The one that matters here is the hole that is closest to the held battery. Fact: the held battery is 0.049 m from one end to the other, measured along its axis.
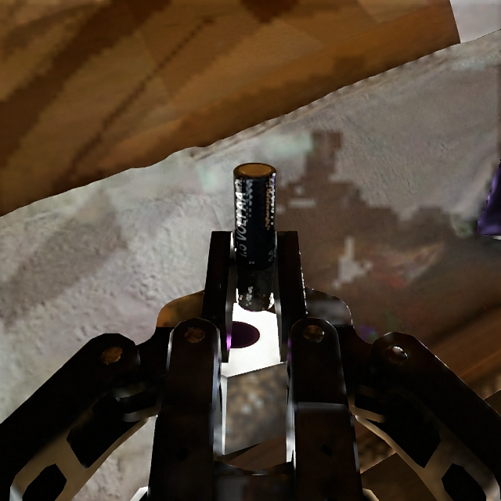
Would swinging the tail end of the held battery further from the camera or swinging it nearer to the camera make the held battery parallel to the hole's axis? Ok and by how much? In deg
further, 11 degrees
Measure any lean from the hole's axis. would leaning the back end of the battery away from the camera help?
yes
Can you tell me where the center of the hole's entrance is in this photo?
[234, 334]
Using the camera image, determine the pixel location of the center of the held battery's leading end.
[255, 303]
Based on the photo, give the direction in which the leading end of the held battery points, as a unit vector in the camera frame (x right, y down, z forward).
[-0.02, 0.87, 0.50]
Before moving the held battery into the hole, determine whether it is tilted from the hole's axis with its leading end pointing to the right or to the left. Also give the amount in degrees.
right, 1 degree
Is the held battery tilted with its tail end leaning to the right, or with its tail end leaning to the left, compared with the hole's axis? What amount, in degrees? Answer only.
left, 1 degree
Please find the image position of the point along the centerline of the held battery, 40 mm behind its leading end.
[259, 198]
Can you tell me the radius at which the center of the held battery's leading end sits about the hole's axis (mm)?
7 mm
